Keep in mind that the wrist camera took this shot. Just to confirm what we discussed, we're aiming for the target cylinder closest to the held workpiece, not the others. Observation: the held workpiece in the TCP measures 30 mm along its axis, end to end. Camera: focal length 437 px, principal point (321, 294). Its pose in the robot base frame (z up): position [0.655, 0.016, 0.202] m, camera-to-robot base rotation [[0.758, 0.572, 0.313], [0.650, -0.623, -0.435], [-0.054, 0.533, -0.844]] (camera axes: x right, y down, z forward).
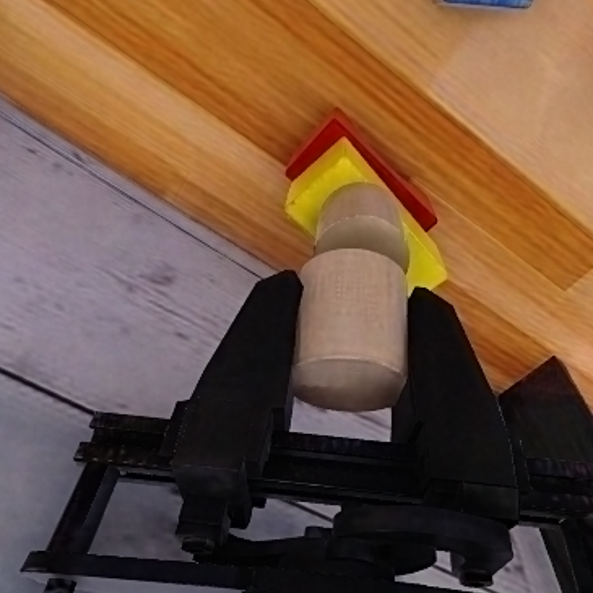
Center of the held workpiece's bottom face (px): (352, 284)
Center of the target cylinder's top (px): (361, 261)
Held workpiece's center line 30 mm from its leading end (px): (346, 388)
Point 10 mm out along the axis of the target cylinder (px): (362, 278)
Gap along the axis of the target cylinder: 13.1 mm
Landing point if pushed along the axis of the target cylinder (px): (351, 260)

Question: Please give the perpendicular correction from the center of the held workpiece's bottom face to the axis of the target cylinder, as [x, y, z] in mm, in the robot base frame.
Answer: [2.1, 1.8, 0.0]

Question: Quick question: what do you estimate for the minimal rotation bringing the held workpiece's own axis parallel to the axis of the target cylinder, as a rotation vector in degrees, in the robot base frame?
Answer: [-17, -12, 0]

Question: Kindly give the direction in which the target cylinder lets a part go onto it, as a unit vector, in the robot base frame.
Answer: [0.00, 0.00, -1.00]

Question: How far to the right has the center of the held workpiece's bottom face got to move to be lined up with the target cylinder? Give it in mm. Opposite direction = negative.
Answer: 2.7

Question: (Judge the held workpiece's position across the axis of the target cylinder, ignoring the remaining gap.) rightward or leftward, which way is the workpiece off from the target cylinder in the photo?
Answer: leftward

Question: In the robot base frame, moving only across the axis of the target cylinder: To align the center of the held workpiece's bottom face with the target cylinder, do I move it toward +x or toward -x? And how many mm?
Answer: +x, 2.1 mm

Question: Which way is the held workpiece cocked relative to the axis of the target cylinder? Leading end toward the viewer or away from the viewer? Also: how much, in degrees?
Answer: Toward, 21 deg

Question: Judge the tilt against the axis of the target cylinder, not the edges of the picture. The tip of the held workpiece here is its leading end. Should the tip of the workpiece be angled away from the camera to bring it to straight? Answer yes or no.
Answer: yes

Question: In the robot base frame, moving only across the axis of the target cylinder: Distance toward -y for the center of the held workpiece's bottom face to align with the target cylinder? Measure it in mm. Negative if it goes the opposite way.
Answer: -1.8
